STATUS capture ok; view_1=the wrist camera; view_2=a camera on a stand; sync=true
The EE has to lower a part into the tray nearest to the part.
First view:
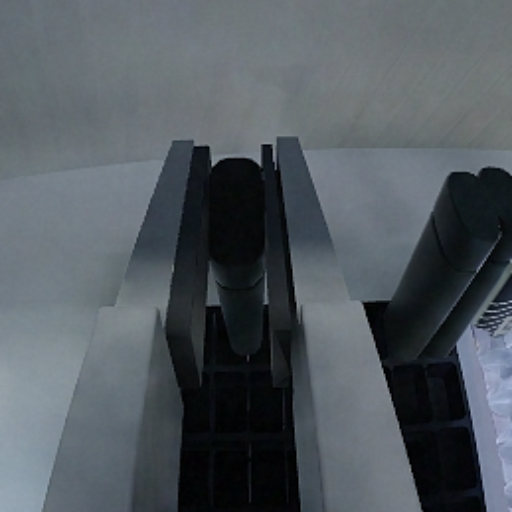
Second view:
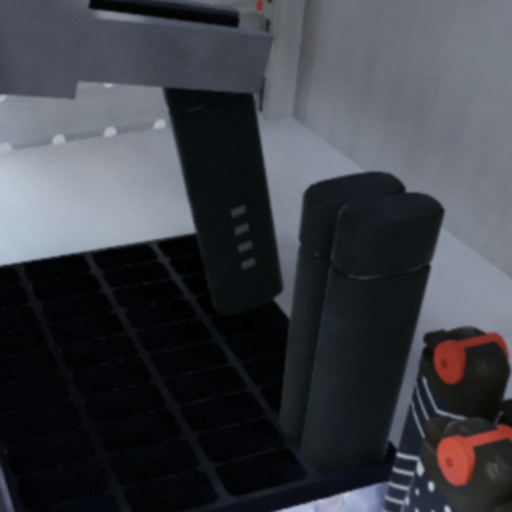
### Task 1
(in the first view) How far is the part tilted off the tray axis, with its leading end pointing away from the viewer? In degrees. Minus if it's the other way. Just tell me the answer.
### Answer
14
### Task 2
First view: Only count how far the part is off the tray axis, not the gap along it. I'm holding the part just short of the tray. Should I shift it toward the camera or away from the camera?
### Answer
I should shift it toward the camera.
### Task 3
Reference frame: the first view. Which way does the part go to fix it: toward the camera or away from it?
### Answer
Toward the camera, 3.1 mm.
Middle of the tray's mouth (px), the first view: [247, 336]
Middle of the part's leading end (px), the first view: [245, 323]
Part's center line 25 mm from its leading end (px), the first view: [243, 300]
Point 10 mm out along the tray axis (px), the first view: [246, 321]
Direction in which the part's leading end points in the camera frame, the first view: [-0.01, 0.33, 0.94]
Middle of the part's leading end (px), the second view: [248, 298]
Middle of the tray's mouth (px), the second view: [239, 311]
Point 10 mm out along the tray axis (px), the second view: [242, 283]
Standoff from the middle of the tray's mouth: 3.5 mm
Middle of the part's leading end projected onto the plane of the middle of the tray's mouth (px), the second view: [248, 308]
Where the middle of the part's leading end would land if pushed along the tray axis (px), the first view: [246, 328]
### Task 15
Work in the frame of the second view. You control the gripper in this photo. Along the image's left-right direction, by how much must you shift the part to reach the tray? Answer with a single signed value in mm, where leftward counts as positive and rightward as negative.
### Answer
+2.5 mm
